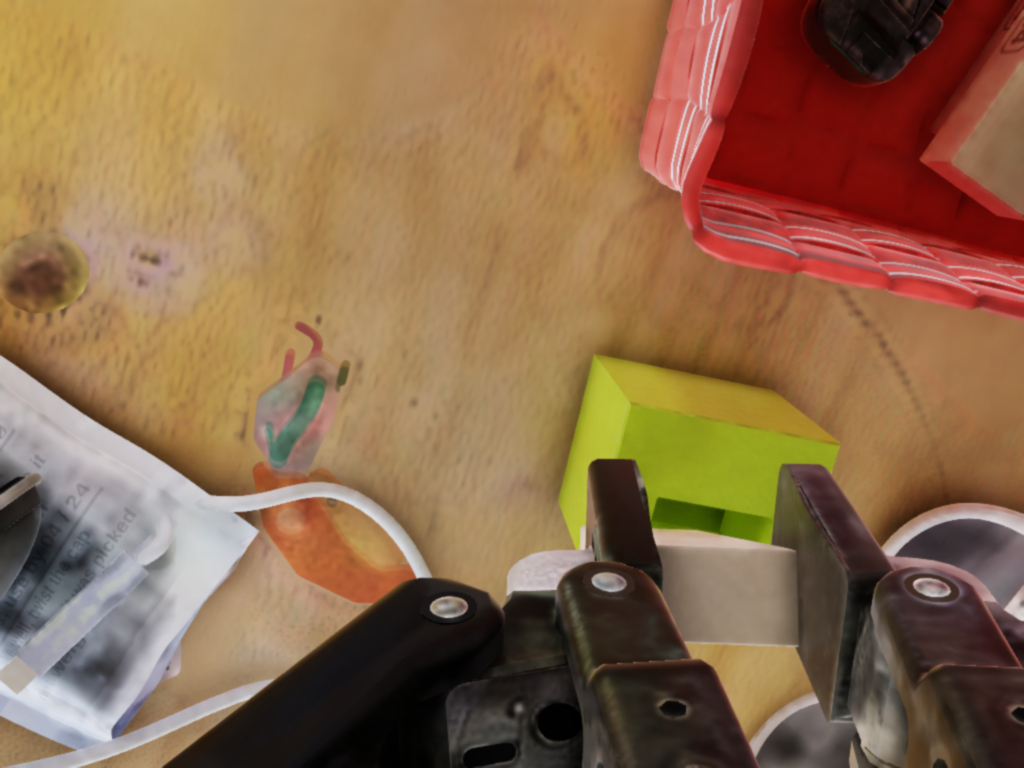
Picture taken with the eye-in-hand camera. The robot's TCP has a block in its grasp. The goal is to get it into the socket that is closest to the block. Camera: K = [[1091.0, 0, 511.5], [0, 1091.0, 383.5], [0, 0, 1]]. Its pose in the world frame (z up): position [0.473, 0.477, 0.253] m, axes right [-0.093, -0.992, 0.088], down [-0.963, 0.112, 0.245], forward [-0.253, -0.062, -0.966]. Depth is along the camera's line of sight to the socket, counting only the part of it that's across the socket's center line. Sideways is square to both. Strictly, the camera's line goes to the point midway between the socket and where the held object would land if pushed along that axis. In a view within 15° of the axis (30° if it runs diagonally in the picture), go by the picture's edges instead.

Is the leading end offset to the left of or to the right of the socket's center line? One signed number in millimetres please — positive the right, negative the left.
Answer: -15
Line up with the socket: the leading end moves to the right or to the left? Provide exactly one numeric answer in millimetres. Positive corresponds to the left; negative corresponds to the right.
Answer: -15
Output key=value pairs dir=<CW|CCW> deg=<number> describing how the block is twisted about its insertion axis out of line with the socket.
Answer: dir=CCW deg=9
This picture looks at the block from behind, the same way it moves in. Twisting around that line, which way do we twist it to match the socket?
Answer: Clockwise.
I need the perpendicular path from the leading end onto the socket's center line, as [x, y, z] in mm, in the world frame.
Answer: [0.0, -16.3, 0.0]
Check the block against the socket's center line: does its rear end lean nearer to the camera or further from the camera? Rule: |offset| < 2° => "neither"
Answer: Nearer
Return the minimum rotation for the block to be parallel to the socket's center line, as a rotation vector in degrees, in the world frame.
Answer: [1, -20, 0]
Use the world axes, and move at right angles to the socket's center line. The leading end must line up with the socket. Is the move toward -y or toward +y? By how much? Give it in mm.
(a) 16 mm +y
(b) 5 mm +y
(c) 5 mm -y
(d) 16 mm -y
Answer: d
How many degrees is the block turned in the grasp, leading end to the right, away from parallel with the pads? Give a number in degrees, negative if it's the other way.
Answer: -2
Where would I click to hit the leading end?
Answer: (637, 560)
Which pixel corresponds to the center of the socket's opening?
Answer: (706, 540)
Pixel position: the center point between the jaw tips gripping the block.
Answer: (699, 519)
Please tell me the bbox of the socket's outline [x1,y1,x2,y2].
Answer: [639, 496, 773, 582]
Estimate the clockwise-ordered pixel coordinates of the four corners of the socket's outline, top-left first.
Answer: (657, 496), (773, 518), (754, 582), (639, 562)
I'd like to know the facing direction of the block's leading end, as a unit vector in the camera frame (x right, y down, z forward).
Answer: [-0.04, 0.09, 0.99]
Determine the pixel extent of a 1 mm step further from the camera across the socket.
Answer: 4.2
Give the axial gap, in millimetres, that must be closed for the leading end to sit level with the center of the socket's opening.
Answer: 6 mm
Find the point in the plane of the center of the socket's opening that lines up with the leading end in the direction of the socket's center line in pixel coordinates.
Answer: (632, 549)
